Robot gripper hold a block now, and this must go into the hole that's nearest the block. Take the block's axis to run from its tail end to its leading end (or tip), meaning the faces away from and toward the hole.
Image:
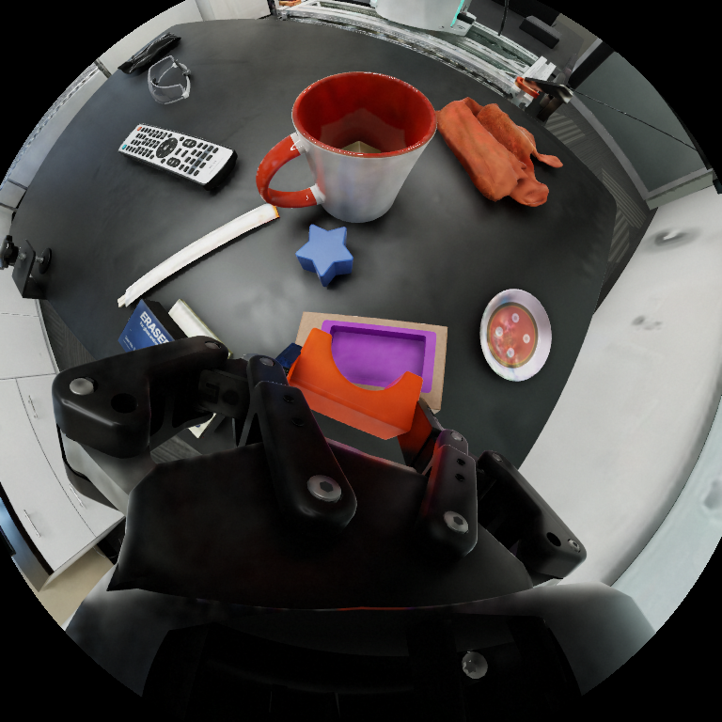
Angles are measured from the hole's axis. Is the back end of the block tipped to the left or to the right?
right
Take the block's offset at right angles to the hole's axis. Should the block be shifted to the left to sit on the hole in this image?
No
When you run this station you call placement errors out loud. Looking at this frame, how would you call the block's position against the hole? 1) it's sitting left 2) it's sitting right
1
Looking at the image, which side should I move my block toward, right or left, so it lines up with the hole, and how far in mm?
Right, 14.6 mm
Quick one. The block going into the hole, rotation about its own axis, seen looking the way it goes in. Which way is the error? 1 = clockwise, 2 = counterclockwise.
1
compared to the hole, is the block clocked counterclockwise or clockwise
clockwise
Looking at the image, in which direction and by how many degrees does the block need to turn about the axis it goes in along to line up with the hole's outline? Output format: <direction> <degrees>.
counterclockwise 9.8
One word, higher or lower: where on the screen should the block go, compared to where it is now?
higher
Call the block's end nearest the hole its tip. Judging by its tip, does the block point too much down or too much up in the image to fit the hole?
down
